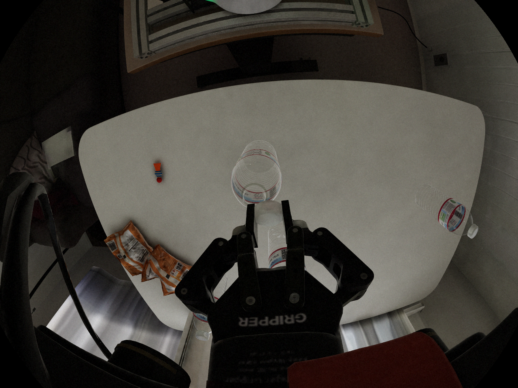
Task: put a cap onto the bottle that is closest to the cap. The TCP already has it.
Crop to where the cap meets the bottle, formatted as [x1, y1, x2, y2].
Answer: [220, 160, 320, 260]
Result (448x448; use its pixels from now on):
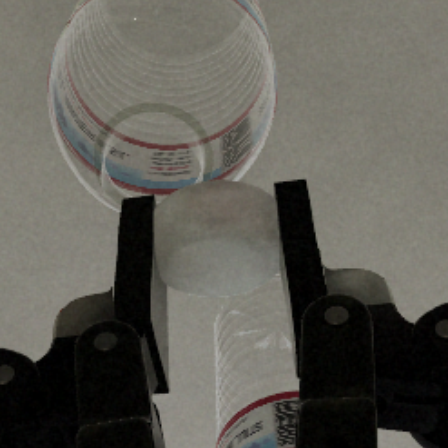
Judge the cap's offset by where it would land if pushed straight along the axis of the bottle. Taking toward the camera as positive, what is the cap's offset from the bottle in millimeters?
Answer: -6 mm
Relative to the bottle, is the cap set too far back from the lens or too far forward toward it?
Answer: Too far back from the lens, 6 mm.
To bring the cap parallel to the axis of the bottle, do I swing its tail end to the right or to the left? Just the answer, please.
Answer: left
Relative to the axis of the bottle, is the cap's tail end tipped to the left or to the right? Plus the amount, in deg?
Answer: right, 3°
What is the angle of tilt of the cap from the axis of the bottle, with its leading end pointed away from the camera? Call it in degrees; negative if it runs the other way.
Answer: -26
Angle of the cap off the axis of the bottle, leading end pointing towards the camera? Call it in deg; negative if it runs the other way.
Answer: 26
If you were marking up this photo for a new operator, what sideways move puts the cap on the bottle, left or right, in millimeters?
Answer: Left, 14 mm
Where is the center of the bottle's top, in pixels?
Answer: (151, 178)
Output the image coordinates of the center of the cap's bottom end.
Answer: (216, 220)
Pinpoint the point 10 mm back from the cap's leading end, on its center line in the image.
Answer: (219, 259)
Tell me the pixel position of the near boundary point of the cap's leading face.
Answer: (220, 178)
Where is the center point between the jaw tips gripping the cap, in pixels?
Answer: (217, 221)
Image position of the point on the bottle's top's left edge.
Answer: (100, 178)
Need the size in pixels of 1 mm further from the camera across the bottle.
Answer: 4.1
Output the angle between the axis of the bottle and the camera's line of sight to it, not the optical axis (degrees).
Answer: 25°
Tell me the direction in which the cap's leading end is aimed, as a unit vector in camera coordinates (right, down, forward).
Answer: [-0.04, -0.76, 0.65]
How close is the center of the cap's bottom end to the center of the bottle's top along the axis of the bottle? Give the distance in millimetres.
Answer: 8 mm
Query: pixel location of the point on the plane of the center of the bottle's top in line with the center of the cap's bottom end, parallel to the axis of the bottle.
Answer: (214, 203)
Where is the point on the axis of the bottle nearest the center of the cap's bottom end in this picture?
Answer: (150, 195)
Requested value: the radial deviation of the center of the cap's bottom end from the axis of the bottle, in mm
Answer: 15 mm
